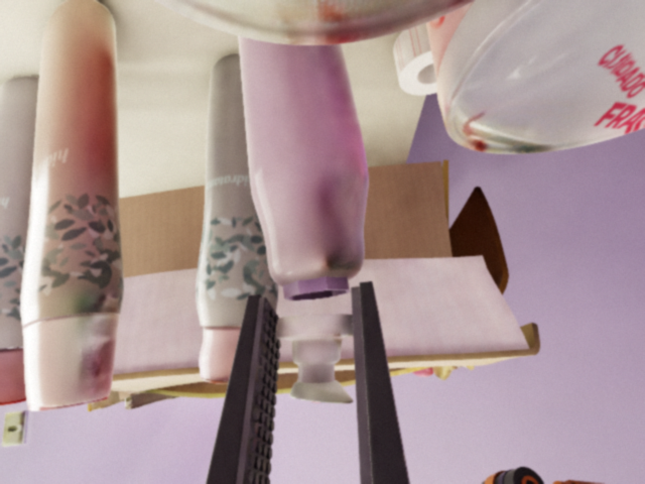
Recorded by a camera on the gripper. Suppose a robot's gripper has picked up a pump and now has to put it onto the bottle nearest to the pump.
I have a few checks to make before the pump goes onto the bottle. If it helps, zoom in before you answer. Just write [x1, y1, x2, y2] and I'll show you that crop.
[220, 210, 400, 390]
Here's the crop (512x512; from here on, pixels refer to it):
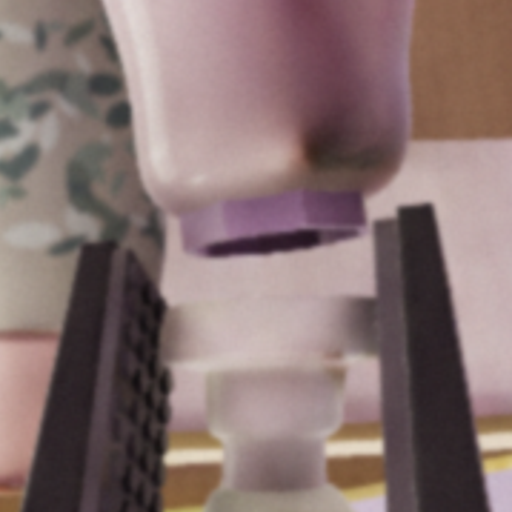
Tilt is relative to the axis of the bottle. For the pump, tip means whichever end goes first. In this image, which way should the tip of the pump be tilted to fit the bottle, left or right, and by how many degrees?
Left, 4.6 degrees
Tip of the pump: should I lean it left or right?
Left.
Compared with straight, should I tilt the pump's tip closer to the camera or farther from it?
Closer to the camera.
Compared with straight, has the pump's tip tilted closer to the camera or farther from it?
Farther from the camera.
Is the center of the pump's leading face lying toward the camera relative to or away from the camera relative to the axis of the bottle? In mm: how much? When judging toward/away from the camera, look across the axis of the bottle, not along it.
Hard to tell from this view: probably between 7 mm toward and 7 mm away. A closer look or another angle would help.
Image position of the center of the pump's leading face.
(281, 303)
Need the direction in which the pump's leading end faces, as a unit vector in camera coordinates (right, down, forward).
[-0.03, -0.96, 0.29]
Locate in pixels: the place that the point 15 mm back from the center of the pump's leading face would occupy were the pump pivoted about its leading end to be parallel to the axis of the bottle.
(293, 420)
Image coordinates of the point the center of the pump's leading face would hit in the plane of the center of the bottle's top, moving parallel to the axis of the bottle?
(274, 244)
